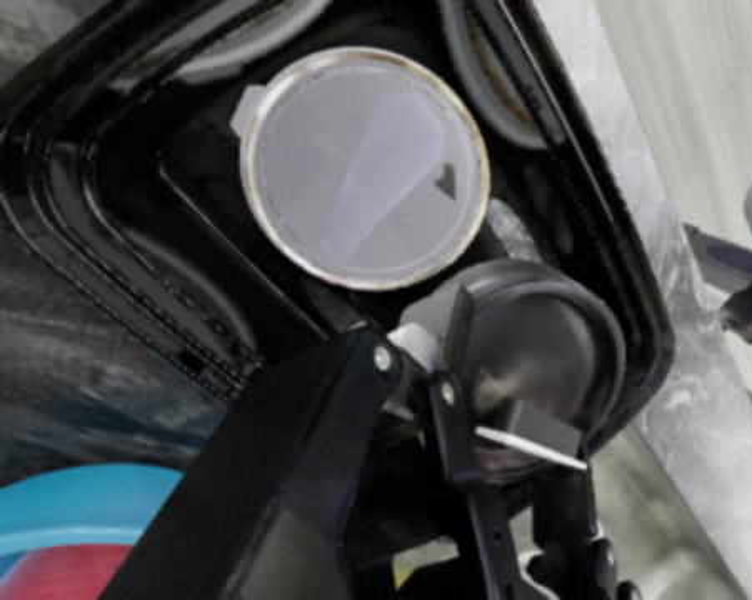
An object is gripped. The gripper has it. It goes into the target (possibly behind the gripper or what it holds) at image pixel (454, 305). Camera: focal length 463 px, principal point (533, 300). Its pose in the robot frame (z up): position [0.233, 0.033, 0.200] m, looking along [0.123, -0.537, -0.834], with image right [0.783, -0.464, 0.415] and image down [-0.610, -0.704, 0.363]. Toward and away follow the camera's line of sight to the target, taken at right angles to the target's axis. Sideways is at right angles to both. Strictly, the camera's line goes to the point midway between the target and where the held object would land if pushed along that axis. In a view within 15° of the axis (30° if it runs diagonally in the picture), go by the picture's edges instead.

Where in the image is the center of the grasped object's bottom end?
(502, 354)
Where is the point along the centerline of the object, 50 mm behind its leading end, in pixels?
(563, 433)
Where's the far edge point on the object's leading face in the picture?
(546, 413)
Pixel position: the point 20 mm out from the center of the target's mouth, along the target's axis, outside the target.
(471, 328)
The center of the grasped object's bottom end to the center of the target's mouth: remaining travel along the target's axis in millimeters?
7.0 mm
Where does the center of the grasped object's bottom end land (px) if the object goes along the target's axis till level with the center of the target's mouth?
(496, 346)
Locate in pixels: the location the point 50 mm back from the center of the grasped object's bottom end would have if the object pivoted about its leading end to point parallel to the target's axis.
(565, 435)
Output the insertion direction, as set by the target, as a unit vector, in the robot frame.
[0.00, 0.00, -1.00]
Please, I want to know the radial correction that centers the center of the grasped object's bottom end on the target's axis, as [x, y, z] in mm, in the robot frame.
[-2.7, 25.0, 0.0]
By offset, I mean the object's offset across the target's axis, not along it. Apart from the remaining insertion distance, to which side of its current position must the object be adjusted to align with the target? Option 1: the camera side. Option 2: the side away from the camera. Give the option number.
1
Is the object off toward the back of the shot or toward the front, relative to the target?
Toward the back
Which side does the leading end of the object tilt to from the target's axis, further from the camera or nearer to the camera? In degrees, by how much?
Further, 1 degree
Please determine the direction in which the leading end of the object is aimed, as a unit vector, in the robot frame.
[0.00, -0.02, -1.00]
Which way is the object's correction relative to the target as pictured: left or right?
Left
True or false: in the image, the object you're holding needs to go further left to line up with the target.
True
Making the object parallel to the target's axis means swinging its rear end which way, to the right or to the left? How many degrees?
0 degrees
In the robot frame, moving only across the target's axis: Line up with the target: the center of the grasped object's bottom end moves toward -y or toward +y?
+y
